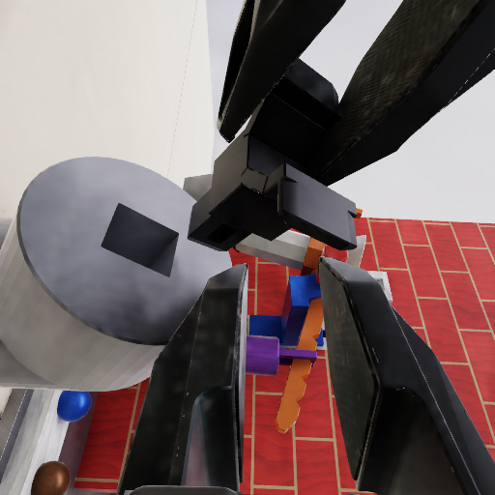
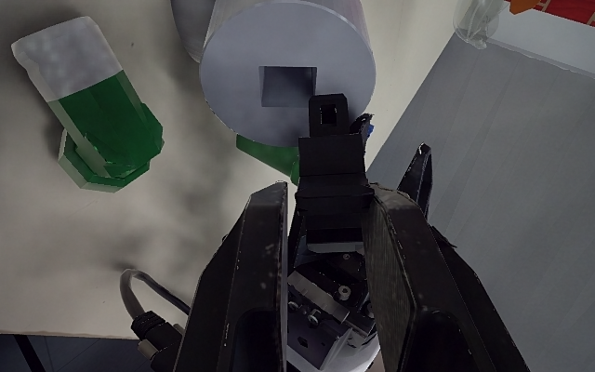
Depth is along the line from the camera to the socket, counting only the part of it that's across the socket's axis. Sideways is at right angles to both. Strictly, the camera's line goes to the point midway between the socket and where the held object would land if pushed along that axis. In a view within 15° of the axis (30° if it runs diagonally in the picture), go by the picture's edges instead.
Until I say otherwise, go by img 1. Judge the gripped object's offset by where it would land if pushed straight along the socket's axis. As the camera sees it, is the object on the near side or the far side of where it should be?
the far side
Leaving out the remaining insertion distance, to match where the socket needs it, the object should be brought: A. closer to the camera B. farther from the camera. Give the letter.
A
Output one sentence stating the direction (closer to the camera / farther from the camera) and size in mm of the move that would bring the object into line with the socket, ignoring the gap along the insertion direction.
Move it 6.6 mm closer to the camera.
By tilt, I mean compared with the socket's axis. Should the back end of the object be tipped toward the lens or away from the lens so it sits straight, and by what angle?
Away from the lens, 11°
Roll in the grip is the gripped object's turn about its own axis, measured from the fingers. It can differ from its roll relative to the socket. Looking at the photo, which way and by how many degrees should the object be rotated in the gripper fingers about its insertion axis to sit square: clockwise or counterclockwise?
clockwise, 7°
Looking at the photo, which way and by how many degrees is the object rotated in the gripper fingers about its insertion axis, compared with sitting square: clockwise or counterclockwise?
counterclockwise, 7°
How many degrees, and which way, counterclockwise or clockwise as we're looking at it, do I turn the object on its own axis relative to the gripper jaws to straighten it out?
7 degrees clockwise
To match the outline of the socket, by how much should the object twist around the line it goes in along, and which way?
Clockwise, 7°.
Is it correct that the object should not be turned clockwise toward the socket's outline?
No
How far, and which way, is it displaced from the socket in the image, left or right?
11.5 mm right
